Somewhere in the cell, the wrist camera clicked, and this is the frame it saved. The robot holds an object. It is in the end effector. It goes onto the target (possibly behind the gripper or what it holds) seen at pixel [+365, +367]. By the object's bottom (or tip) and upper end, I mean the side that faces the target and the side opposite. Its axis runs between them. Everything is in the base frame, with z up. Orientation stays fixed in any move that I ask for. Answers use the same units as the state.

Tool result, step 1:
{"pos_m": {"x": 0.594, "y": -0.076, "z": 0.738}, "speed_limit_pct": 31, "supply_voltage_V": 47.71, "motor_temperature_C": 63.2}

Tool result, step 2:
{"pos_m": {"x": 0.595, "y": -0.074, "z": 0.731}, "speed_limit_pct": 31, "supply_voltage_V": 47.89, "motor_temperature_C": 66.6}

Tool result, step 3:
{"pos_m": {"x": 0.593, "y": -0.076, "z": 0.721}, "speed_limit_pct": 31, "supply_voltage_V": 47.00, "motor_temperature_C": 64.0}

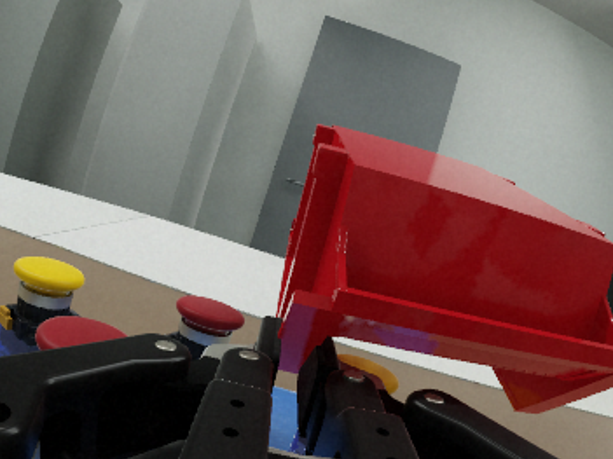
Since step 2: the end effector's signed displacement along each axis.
{"x": -0.002, "y": -0.002, "z": -0.010}

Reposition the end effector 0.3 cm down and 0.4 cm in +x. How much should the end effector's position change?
{"x": 0.004, "y": 0.000, "z": -0.003}
